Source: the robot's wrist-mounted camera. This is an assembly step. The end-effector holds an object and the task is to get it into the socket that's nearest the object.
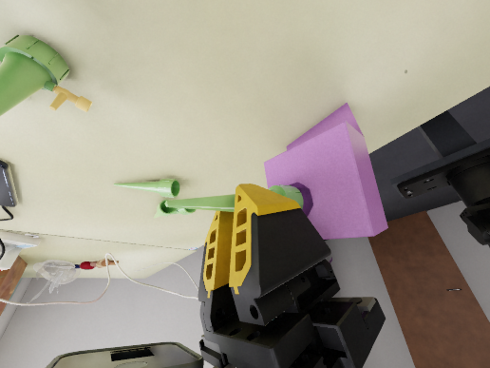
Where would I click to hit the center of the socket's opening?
[295, 201]
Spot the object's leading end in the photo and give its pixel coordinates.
[290, 202]
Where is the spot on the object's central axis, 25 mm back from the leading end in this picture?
[270, 202]
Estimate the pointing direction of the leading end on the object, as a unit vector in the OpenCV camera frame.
[0.77, 0.01, 0.64]
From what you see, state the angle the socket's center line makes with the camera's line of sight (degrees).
34 degrees
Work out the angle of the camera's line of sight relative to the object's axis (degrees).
42 degrees
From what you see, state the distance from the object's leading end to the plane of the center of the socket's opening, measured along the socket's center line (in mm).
3.8 mm
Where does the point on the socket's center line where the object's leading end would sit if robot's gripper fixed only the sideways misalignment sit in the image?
[293, 201]
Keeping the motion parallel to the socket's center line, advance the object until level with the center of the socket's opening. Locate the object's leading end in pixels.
[292, 202]
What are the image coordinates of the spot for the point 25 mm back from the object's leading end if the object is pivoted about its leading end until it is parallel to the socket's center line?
[272, 202]
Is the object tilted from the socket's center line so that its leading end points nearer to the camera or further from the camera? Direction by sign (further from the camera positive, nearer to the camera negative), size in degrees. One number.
-6
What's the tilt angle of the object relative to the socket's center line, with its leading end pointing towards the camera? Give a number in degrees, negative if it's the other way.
+6
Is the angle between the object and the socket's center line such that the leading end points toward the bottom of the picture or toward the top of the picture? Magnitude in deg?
0 degrees
